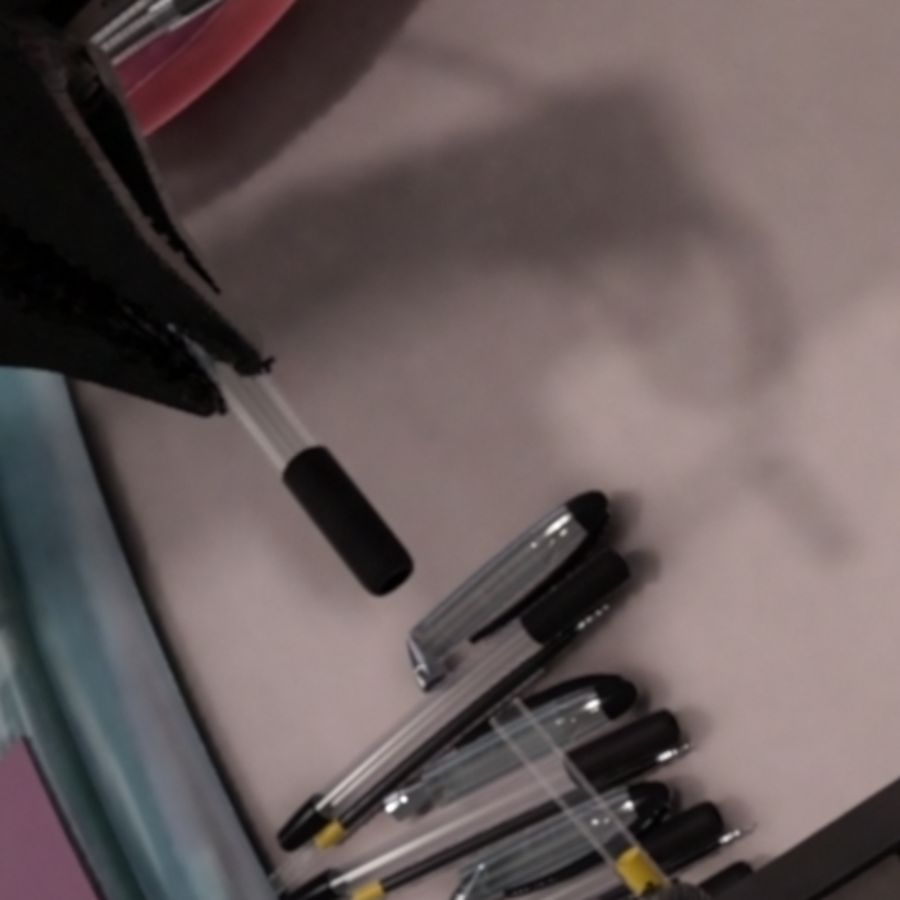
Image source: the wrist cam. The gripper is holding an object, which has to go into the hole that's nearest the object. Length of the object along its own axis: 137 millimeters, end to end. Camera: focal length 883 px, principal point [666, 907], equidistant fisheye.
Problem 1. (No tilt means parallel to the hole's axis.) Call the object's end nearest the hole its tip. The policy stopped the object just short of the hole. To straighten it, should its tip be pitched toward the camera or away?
Its tip should be pitched away from the camera.
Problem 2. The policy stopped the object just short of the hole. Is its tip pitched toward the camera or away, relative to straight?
Its tip is pitched toward the camera.
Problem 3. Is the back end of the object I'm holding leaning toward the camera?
No.
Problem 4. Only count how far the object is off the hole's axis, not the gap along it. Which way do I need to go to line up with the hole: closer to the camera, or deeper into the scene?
Deeper into the scene.
